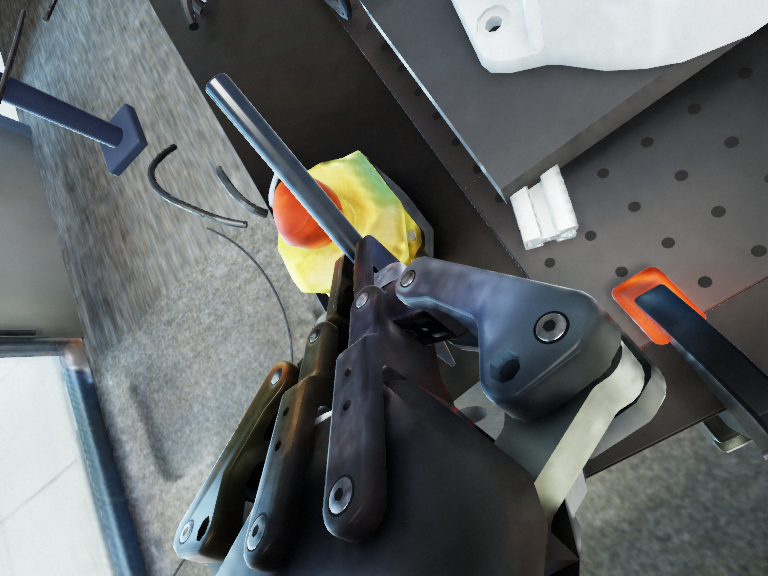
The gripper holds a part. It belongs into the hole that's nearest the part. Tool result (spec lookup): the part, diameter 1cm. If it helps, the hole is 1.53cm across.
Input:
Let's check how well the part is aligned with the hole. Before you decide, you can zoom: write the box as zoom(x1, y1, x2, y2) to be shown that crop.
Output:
zoom(390, 290, 530, 430)
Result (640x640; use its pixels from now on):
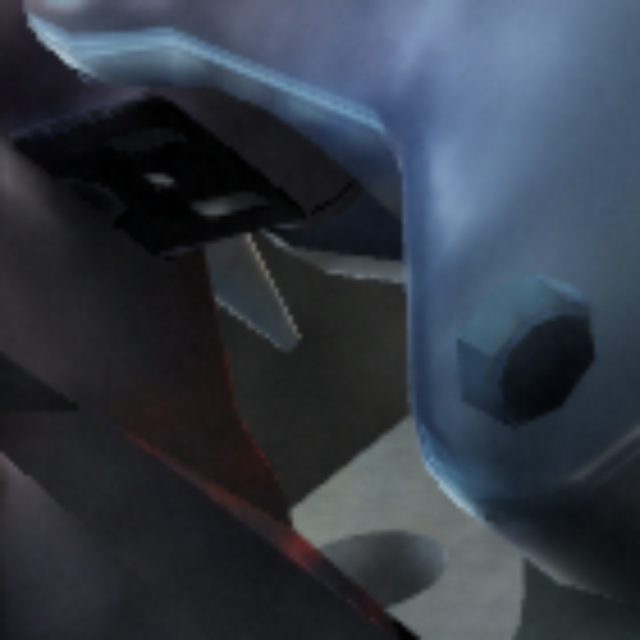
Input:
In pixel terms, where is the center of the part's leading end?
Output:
(292,343)
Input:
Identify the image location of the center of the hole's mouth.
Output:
(362,571)
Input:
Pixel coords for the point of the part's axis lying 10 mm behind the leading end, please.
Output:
(226,265)
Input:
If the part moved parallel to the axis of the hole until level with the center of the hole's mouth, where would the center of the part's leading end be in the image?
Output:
(347,547)
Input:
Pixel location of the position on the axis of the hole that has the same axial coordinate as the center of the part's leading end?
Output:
(305,362)
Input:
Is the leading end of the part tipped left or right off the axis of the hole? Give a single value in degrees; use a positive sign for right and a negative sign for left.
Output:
23
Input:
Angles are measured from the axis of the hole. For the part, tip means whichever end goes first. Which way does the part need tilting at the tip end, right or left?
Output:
Left
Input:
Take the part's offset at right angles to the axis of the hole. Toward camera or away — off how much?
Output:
5.6 mm away from the camera.
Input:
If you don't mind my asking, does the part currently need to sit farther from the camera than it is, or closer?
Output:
closer
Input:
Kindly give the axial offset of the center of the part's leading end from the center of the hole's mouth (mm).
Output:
20.4 mm
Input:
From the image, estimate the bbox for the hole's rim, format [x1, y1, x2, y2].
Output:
[280, 531, 447, 615]
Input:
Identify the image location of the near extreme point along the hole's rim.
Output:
(373,611)
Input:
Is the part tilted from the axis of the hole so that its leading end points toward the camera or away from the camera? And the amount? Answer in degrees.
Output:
away, 7 deg
